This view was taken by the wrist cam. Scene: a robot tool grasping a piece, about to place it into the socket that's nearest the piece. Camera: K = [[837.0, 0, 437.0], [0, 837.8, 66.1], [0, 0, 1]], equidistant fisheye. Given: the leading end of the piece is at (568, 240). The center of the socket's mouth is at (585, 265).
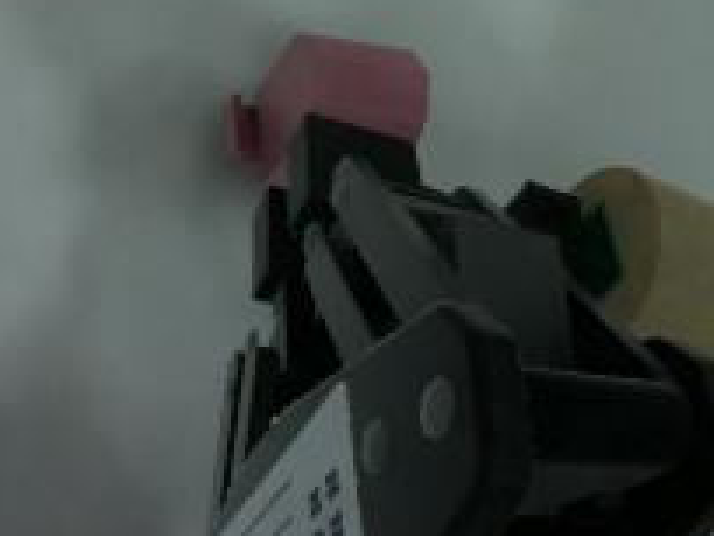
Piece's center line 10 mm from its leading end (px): (520, 224)
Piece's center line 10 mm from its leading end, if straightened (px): (522, 222)
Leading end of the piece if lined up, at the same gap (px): (575, 261)
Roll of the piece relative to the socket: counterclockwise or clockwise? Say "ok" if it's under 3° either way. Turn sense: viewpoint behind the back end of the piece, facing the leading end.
Clockwise
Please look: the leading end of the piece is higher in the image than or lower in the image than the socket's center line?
Higher
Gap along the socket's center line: 2 mm
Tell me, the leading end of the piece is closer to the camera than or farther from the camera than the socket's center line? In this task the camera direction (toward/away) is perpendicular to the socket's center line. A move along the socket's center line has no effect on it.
Farther
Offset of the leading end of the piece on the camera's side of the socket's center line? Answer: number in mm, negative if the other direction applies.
-5
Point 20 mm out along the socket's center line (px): (489, 230)
